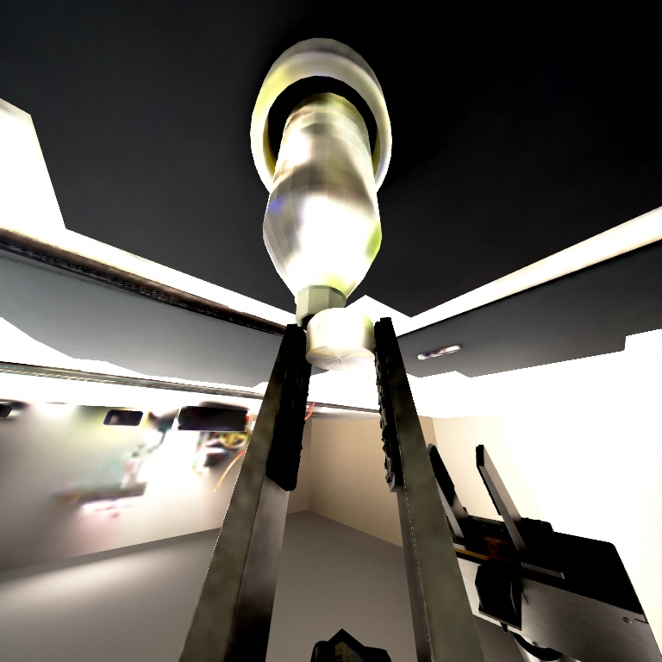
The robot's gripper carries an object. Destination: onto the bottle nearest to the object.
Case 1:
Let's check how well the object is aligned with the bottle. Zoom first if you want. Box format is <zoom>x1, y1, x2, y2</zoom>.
<zoom>240, 250, 430, 440</zoom>
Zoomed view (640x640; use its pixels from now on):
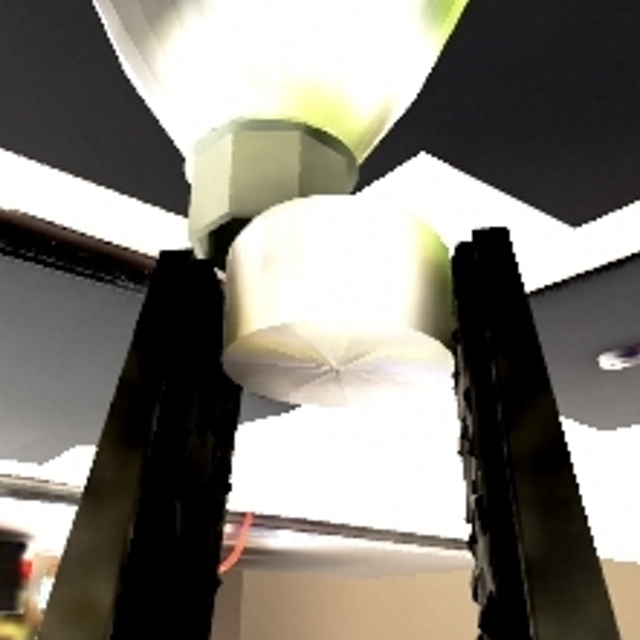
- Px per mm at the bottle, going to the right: 7.1
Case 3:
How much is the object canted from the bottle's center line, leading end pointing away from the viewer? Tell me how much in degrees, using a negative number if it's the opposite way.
3
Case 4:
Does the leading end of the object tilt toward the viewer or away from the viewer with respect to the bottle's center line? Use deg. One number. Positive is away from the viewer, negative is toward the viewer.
3
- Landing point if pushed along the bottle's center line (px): [338, 229]
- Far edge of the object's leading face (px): [334, 300]
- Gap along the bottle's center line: 3 mm
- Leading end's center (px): [338, 252]
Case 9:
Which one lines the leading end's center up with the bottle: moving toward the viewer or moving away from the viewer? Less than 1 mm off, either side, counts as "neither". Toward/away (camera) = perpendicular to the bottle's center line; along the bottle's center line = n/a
Away
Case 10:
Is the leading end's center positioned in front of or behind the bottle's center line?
In front
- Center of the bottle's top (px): [269, 251]
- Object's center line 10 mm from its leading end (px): [338, 321]
